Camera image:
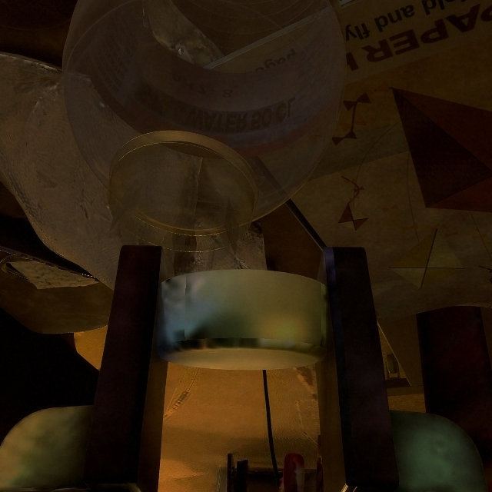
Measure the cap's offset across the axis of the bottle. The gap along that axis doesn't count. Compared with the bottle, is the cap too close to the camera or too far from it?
Too close

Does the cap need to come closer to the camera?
No.

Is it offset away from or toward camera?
Toward

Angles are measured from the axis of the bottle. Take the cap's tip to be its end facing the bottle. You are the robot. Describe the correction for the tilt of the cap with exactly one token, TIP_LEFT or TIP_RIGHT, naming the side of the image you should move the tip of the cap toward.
TIP_RIGHT

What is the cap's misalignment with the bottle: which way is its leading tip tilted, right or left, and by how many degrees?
Left, 7 degrees

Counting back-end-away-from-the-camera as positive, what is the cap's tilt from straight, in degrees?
16 degrees

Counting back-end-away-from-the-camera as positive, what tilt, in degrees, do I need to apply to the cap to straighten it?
-16 degrees

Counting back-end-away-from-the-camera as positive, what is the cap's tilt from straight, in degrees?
16 degrees

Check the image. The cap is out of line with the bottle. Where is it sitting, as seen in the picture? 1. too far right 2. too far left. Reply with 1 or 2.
1

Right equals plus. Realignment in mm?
-13.6 mm

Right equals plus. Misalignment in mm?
13.6 mm
